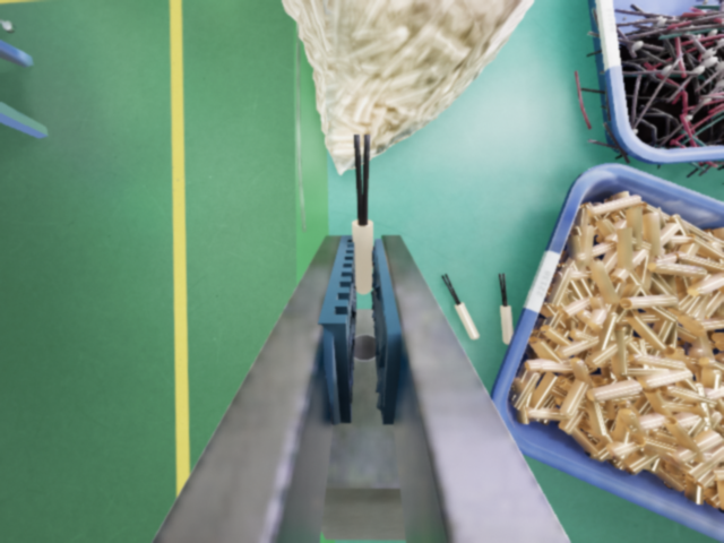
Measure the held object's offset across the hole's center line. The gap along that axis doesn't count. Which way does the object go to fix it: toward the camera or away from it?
Toward the camera, 2.9 mm.
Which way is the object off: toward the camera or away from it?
Away from the camera, 2.9 mm.
